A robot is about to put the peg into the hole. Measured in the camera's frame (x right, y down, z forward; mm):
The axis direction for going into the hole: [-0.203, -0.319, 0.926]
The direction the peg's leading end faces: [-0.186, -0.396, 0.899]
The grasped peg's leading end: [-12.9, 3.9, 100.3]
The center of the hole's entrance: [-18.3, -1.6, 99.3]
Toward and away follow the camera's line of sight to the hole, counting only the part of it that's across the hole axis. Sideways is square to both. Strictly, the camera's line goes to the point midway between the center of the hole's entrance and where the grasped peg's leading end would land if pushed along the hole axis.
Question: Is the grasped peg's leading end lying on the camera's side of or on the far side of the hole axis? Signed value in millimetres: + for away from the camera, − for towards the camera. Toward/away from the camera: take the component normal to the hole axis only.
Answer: 6.0

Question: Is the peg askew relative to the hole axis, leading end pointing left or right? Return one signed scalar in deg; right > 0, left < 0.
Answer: 1

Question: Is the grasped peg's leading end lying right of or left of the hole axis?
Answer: Right

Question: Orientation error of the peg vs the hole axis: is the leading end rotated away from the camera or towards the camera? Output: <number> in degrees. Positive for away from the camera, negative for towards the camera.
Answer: -5
